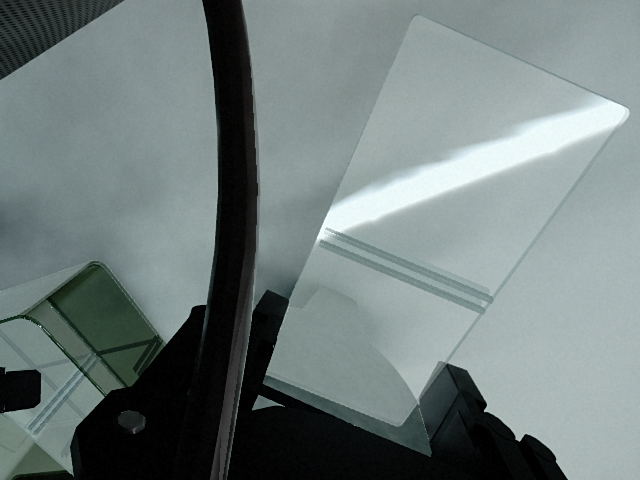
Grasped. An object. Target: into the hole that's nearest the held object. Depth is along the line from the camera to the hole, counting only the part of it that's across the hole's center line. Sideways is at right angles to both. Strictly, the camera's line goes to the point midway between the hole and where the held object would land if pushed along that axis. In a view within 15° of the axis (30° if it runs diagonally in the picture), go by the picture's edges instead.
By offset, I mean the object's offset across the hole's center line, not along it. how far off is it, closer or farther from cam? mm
farther, 5 mm
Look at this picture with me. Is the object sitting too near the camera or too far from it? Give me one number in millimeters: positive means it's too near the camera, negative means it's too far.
-5 mm
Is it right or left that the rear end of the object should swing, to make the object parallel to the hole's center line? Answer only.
right
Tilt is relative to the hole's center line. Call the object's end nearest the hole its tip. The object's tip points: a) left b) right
b
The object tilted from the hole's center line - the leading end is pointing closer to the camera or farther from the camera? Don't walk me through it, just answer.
closer
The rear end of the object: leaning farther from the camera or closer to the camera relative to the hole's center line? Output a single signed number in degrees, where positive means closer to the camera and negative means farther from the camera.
-3
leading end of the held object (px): [329, 398]
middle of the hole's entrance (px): [316, 414]
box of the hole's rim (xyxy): [240, 375, 388, 452]
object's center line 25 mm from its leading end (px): [360, 345]
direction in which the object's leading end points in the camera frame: [-0.36, 0.82, 0.44]
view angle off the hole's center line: 39°
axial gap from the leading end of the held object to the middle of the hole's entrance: 4 mm
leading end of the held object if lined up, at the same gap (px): [321, 408]
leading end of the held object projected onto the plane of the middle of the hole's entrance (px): [324, 404]
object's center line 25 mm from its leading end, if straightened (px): [365, 354]
